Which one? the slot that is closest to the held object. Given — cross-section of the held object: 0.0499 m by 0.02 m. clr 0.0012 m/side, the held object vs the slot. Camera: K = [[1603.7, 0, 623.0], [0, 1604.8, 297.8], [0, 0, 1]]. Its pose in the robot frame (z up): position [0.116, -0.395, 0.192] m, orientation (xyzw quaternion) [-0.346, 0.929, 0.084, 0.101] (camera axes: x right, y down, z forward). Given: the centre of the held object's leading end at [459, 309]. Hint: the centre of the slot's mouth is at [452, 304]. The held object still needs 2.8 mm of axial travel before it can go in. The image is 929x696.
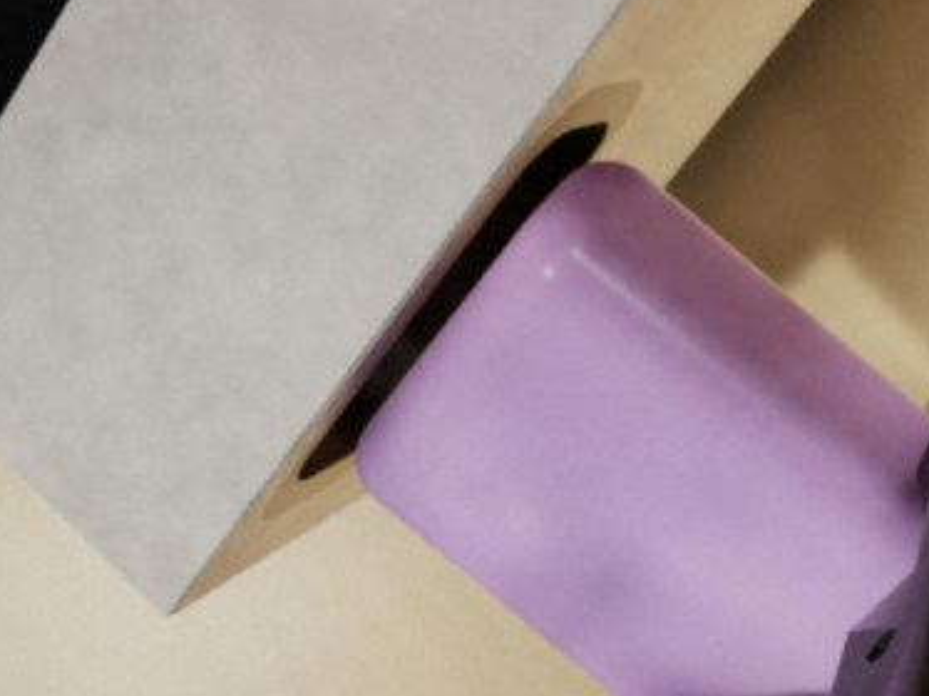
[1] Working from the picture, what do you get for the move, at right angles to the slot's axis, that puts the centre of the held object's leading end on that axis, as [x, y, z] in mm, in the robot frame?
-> [0.0, 2.9, -8.6]

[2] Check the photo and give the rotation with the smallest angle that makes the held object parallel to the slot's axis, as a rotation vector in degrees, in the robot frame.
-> [0, 10, 0]

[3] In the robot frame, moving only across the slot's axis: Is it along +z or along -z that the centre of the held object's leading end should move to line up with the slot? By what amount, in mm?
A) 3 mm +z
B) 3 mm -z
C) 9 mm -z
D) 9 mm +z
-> C

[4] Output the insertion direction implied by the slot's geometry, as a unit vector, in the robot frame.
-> [1.00, 0.00, 0.00]

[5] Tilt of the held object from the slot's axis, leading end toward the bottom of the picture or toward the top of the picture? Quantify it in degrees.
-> down, 3 degrees

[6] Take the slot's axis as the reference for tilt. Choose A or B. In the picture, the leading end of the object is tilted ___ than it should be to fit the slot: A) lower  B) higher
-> A

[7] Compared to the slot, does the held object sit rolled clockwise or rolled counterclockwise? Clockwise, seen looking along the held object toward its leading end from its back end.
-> counterclockwise

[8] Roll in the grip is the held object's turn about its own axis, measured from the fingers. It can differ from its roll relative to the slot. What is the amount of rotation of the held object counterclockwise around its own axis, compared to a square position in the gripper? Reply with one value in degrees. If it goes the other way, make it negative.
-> 29

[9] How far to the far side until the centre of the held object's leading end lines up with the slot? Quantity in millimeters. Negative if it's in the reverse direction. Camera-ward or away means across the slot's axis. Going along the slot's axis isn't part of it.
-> 9

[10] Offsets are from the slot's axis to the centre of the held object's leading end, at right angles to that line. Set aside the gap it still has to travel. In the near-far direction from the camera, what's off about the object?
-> It's too near the camera.

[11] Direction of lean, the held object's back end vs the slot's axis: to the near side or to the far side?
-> far side

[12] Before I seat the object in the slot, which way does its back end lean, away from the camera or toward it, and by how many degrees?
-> Away from the camera, by 10 degrees.

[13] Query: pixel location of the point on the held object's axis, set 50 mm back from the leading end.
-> [818, 607]

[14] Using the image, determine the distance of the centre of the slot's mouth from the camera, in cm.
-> 18.1 cm

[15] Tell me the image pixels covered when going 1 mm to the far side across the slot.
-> 1.8

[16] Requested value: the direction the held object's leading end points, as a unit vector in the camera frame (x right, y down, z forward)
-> [-0.77, -0.64, -0.04]

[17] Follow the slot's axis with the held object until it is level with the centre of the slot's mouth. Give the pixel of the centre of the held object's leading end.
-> [440, 291]

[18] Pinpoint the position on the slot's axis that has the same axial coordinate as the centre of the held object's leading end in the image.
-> [470, 321]
